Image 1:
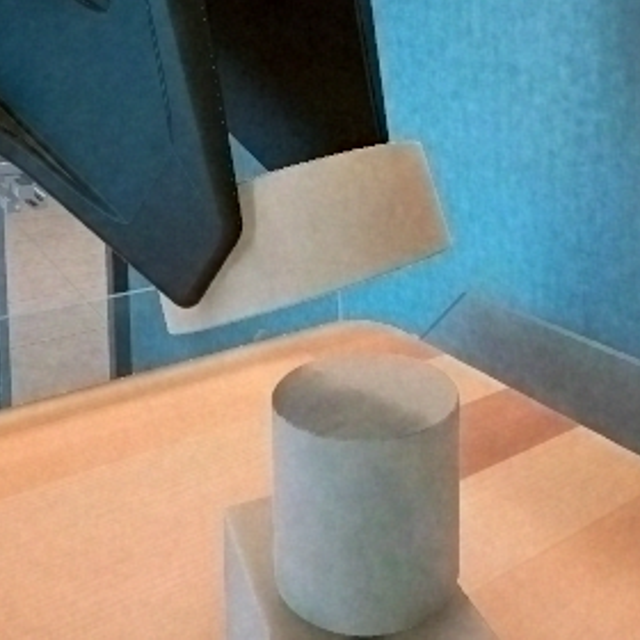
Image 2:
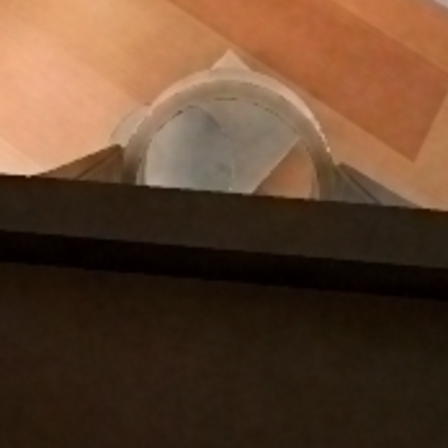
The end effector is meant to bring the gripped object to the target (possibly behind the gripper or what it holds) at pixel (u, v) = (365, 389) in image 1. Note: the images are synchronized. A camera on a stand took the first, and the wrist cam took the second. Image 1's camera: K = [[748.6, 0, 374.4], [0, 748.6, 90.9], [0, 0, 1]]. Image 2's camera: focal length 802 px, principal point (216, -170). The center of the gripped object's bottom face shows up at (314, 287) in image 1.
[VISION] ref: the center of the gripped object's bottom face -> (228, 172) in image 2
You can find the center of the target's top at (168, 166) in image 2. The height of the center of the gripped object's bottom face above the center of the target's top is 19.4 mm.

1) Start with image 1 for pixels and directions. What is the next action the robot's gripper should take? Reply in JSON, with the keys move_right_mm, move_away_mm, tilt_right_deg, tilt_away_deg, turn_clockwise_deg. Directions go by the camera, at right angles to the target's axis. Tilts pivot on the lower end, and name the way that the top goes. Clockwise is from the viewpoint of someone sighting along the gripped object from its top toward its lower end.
{"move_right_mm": 7.3, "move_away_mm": 9.2, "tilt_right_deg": 16, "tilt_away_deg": -15, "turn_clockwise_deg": 0}
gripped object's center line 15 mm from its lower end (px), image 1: (286, 184)
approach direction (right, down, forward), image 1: [0.01, 1.00, 0.07]
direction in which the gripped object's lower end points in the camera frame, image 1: [0.29, 0.94, -0.17]
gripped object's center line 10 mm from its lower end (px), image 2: (227, 187)
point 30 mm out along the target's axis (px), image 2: (173, 150)
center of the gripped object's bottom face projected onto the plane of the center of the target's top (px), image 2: (220, 180)
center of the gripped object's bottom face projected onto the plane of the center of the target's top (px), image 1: (316, 421)

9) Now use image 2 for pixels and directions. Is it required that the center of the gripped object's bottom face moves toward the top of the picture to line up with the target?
yes
